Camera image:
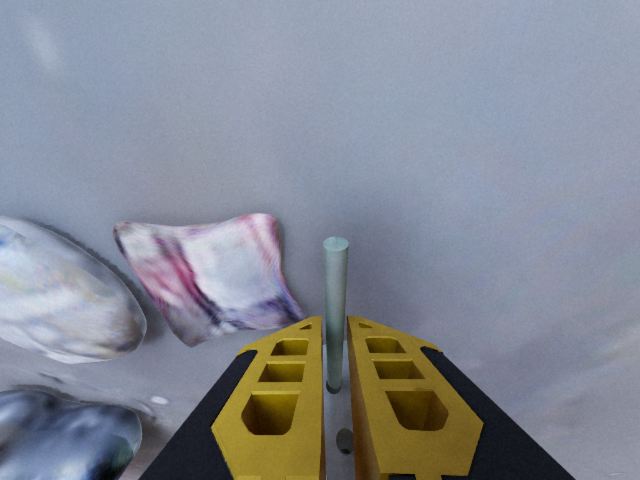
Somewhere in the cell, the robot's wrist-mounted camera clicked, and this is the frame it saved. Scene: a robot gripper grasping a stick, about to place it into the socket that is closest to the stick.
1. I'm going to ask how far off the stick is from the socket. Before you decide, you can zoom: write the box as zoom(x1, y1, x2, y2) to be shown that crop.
zoom(290, 340, 390, 440)
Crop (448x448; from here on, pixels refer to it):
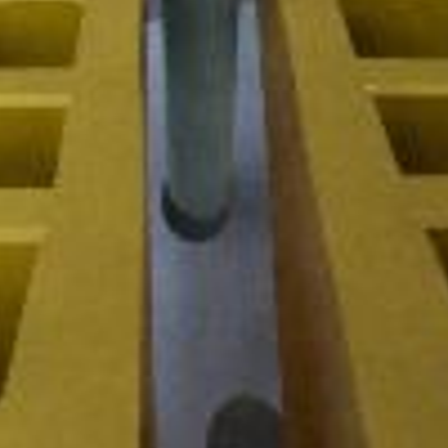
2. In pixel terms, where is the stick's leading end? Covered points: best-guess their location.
[199, 182]
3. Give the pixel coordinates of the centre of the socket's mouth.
[195, 201]
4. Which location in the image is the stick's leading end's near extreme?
[200, 219]
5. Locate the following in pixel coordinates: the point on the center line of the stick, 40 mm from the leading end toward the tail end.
[200, 12]
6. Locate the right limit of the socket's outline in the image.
[231, 201]
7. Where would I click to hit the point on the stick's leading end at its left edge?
[168, 182]
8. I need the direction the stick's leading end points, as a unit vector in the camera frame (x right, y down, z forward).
[0.04, 0.83, 0.56]
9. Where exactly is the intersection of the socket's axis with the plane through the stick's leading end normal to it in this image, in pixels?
[194, 167]
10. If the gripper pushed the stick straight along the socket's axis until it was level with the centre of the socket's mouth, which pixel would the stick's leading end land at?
[200, 217]
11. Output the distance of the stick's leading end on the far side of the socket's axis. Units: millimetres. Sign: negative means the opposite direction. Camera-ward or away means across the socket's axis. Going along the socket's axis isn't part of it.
-1.9
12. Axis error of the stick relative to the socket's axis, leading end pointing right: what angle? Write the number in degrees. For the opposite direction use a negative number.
-1
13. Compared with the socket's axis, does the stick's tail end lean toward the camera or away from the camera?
Toward
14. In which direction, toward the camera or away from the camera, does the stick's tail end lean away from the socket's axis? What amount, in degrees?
Toward, 4°
